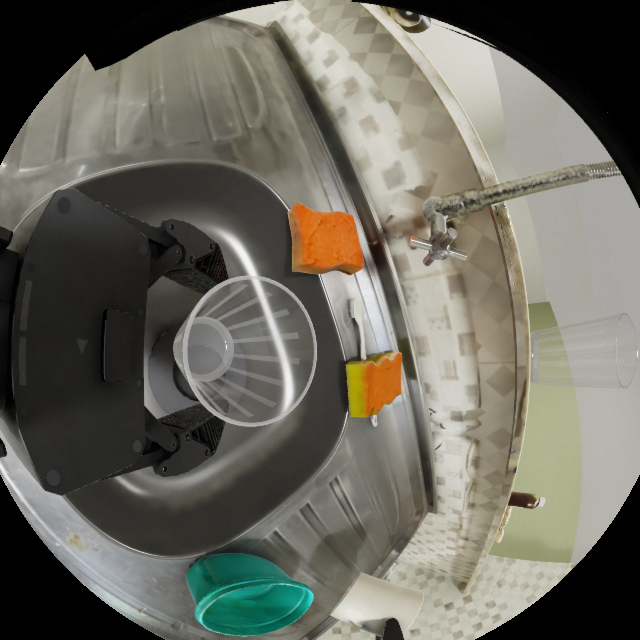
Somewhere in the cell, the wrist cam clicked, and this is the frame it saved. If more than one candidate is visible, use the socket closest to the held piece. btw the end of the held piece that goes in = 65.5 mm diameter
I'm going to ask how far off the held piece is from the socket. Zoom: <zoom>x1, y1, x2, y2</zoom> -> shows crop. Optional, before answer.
<zoom>150, 250, 320, 420</zoom>
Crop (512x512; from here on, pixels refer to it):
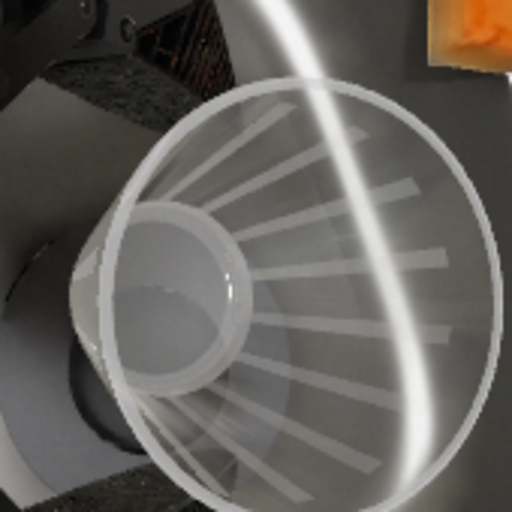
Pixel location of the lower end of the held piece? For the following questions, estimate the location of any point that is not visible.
x=156, y=298
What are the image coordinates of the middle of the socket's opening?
x=150, y=371
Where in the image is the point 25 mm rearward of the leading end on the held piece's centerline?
x=176, y=299
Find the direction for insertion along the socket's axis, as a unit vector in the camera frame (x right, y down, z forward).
[-0.66, 0.09, 0.74]
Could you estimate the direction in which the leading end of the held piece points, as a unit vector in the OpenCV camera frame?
[-0.68, 0.09, 0.73]
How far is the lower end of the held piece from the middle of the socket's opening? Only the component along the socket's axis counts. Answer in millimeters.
Hard to tell when looking along the axis: about 3 to 34 mm. A look from the side would help.
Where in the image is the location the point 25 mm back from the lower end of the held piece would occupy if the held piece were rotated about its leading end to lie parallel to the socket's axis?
x=174, y=299
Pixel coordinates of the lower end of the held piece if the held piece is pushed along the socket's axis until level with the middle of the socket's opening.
x=137, y=297
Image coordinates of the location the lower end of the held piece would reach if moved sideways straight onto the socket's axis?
x=170, y=380
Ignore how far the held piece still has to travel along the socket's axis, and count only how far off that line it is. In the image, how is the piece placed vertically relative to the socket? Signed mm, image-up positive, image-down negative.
+28.5 mm
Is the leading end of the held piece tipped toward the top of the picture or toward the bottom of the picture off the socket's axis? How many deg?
0°
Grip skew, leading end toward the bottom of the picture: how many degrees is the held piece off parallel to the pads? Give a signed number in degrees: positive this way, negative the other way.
0
